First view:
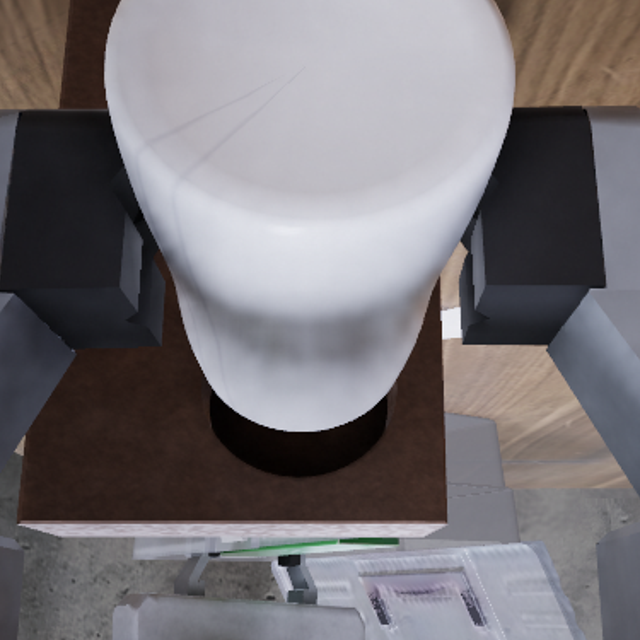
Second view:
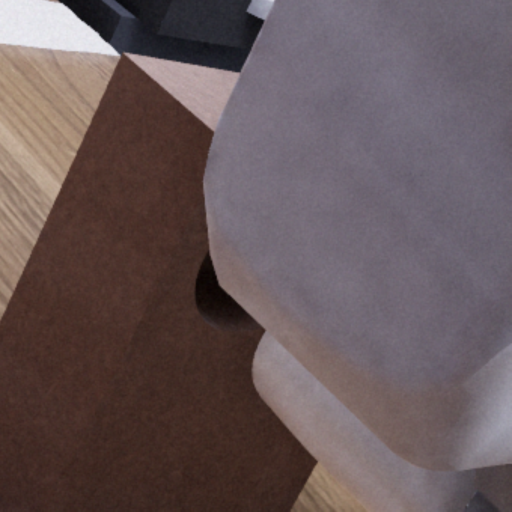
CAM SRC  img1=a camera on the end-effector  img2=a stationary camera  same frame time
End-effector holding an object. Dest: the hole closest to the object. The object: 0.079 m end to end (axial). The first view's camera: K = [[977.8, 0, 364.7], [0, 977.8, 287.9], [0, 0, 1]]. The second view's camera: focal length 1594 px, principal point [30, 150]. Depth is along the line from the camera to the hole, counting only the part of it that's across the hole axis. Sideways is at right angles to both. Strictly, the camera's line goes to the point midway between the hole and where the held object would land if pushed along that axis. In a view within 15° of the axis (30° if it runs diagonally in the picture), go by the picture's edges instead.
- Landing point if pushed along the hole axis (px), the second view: [260, 279]

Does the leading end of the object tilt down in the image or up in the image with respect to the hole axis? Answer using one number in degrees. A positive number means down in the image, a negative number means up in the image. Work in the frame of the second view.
-1

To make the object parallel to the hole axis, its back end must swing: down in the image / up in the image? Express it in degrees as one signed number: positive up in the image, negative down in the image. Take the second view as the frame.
1
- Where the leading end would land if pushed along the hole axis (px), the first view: [301, 366]
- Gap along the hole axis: 17.7 mm

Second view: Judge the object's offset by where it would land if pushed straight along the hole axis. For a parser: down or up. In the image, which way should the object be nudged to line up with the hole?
up

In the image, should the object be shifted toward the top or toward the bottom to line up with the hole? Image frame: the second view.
Toward the top
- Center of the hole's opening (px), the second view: [269, 263]
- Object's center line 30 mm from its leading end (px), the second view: [439, 452]
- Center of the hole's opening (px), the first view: [299, 386]
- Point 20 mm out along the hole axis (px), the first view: [300, 357]
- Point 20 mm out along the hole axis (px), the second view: [340, 329]
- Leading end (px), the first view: [302, 339]
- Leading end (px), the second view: [322, 337]
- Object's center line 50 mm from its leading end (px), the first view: [306, 208]
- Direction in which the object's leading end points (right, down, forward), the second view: [-0.49, -0.52, 0.70]
